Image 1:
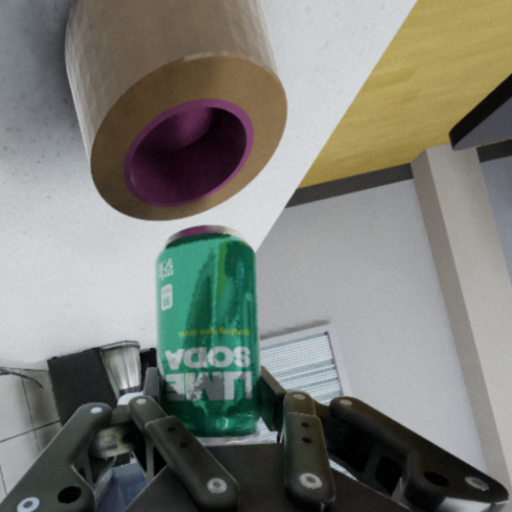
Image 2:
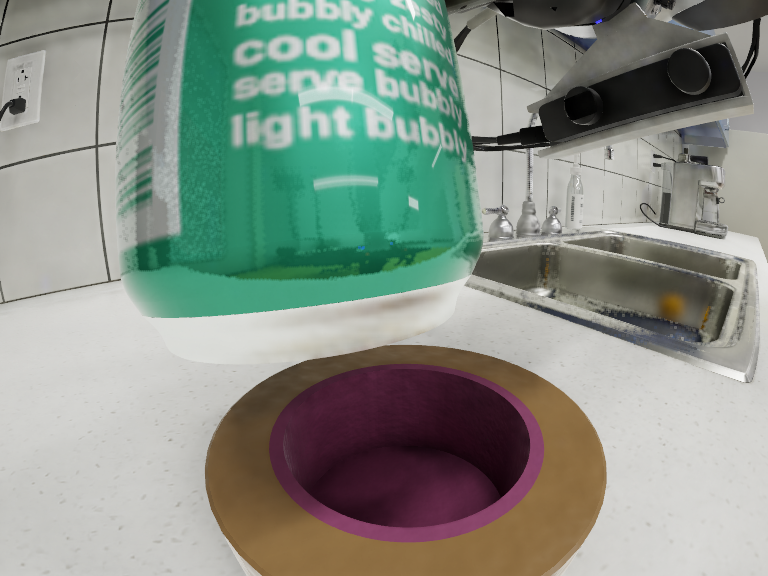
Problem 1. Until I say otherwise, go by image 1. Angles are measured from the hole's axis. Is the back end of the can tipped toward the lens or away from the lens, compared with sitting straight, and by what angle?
Toward the lens, 3.9°
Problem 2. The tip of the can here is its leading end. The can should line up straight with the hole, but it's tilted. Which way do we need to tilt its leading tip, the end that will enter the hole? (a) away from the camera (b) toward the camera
b
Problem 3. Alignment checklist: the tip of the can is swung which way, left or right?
right
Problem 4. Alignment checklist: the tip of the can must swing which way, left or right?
left
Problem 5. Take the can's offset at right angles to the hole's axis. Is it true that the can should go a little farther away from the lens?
No
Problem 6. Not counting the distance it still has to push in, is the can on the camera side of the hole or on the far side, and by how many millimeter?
On the far side, 21.8 mm.
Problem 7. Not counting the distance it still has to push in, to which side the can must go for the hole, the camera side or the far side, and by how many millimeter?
To the camera side, 21.8 mm.
